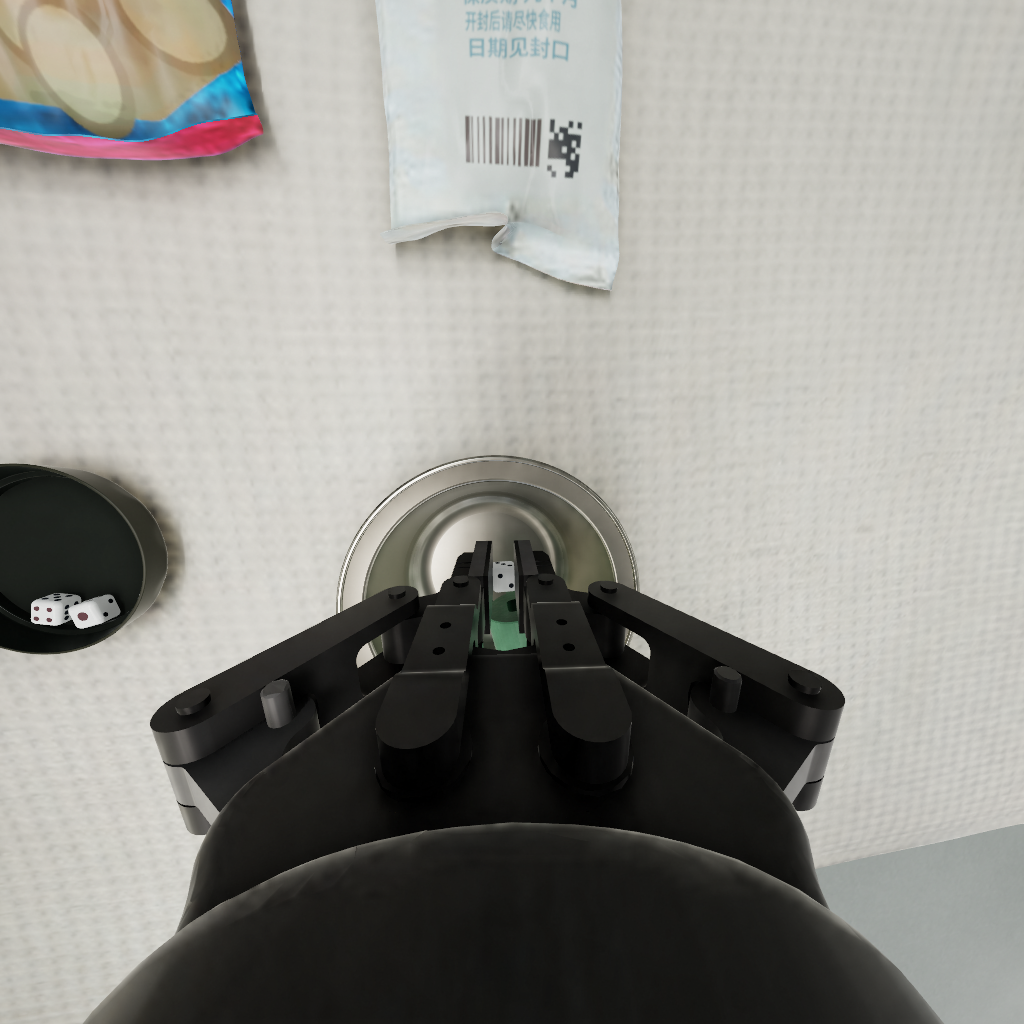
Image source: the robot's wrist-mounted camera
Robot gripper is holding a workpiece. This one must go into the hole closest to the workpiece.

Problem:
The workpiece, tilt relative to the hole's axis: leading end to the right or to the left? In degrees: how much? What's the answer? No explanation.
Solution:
Left, 13 degrees
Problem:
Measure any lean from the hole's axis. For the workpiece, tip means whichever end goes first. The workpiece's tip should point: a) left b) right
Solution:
b
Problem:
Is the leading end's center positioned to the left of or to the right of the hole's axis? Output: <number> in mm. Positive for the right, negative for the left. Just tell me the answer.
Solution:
-5.5
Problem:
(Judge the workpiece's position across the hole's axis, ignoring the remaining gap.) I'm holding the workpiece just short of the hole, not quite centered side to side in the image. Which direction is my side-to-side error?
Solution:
Leftward.
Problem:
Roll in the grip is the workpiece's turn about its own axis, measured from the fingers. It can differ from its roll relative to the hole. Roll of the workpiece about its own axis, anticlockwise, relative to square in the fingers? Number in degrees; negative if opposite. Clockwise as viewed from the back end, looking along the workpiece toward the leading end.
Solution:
9
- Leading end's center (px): (504, 588)
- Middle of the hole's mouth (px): (520, 603)
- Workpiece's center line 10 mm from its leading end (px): (503, 566)
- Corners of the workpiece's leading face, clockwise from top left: (490, 584), (513, 582), (518, 592), (493, 594)
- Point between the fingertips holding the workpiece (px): (503, 568)
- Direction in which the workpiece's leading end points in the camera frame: [0.02, 0.98, 0.18]
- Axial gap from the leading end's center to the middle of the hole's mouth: 9.5 mm
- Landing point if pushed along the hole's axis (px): (509, 607)
